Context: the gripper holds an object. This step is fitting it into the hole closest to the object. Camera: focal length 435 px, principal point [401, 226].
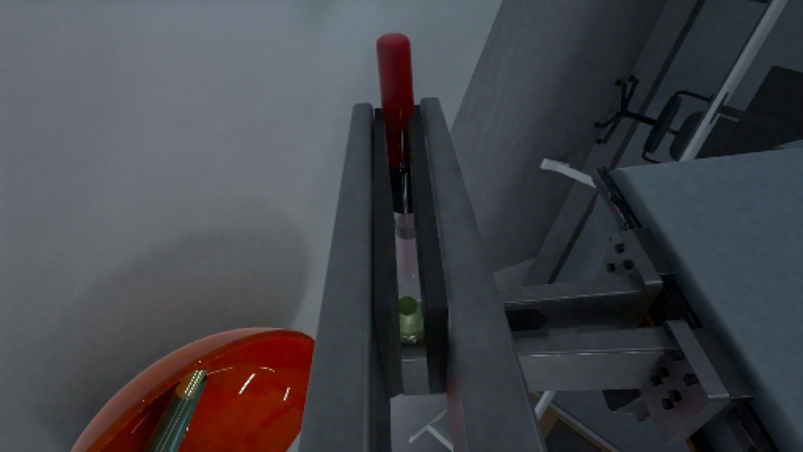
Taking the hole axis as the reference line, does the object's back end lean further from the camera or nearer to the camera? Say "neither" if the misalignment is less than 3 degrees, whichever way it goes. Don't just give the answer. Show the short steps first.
If it were straight, the object would be seen about 37° from end-on
It's seen about 38° from end-on
Its back end leans 38 - 37 = 1° further from the camera, so its leading end points nearer to the camera
So: neither

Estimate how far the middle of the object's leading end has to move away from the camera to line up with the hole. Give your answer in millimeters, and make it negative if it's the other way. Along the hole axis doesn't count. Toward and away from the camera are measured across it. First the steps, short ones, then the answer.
Leading end at [411, 275], hole at [406, 305]
Gap along the axis ≈ 14.8 mm
Pushed straight in, it lands at [413, 303]
Its miss has a component of 1.7 px further from the camera
Scale that way ≈ 2.61 px/mm
Offset = 1.7 / 2.61 = 0.7 mm
So: -0.7
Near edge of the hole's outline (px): [407, 315]
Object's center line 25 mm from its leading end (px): [406, 216]
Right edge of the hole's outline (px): [418, 304]
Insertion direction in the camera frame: [0.06, 0.69, 0.72]
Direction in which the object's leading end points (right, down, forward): [0.07, 0.69, 0.72]
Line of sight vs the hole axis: 34 degrees
